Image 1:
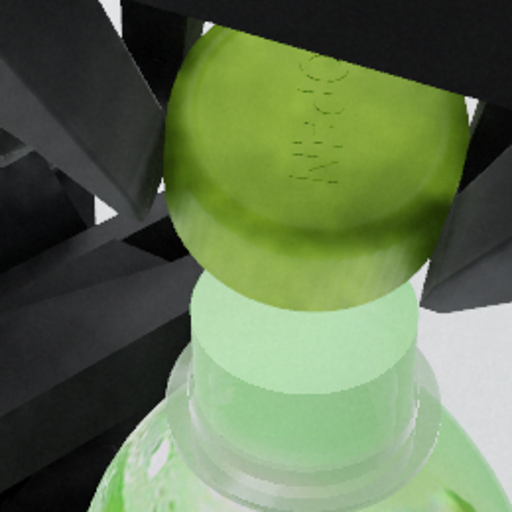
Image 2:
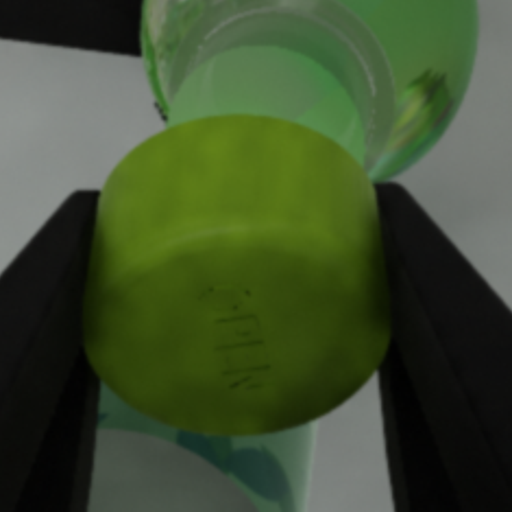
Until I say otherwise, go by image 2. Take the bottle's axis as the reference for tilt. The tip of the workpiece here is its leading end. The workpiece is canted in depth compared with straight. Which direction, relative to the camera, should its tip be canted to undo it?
Away from the camera

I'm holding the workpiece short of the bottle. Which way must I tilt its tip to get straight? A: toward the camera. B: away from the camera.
B

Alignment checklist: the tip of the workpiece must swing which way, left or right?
right

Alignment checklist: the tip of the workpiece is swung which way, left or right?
left
